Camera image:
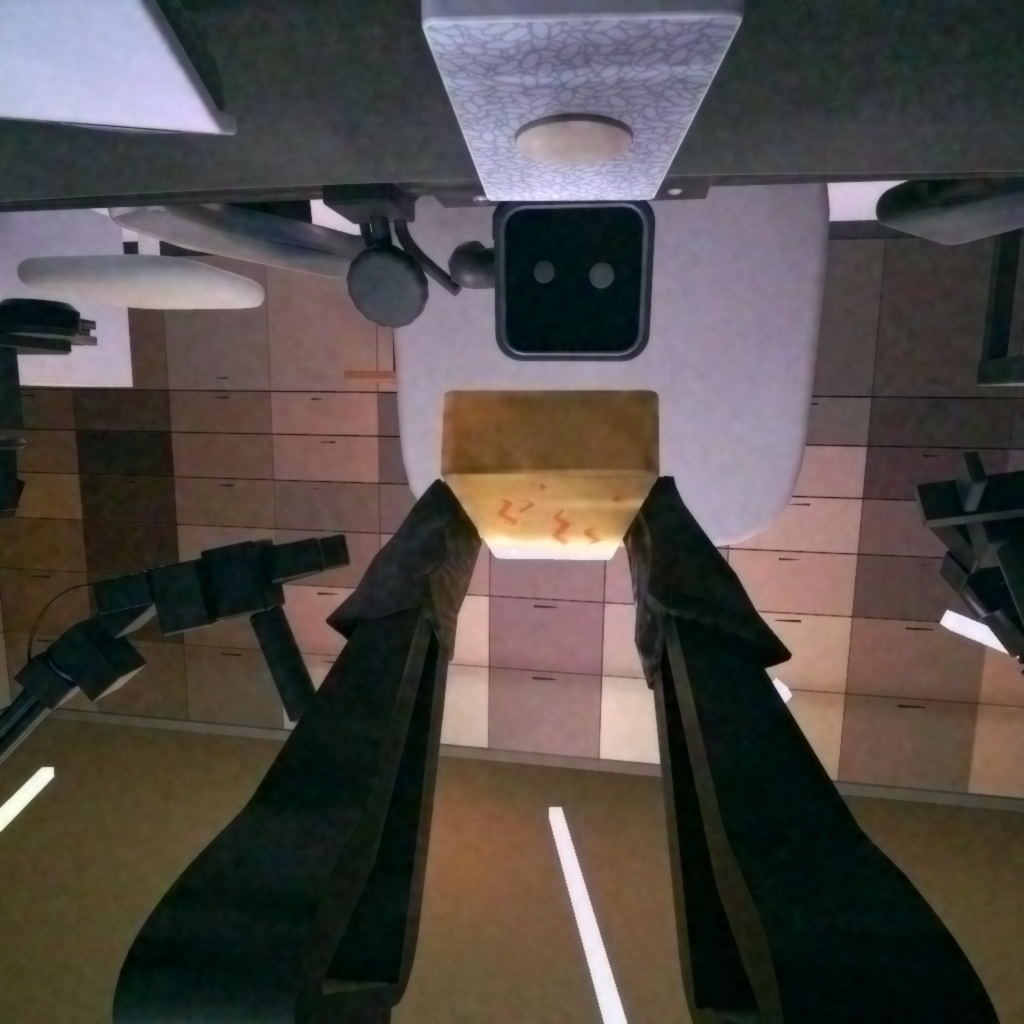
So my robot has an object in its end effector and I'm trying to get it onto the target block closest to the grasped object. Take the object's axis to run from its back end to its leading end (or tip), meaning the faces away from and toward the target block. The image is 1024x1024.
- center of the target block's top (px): [573, 145]
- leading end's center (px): [551, 468]
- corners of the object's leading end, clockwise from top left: [439, 384], [661, 384], [611, 512], [496, 511]
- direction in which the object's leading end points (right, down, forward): [0.02, -0.98, 0.19]
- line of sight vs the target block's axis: 70.8°
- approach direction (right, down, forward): [0.01, -0.99, -0.15]
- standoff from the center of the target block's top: 51.9 mm
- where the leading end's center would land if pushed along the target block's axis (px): [558, 137]
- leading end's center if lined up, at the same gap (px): [566, 466]
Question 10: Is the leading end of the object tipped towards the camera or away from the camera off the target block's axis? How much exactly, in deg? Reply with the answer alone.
19.7° away
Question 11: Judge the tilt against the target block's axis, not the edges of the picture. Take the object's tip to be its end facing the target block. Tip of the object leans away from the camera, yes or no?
Yes
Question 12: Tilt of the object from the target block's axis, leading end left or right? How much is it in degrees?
0.6° left
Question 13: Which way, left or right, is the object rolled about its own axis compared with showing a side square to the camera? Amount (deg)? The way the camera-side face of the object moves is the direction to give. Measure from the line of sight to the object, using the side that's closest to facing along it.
0.7° left
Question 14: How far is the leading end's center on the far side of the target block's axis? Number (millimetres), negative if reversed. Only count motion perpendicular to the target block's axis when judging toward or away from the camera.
-3.3
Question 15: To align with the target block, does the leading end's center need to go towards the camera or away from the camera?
away
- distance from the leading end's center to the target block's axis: 4.1 mm
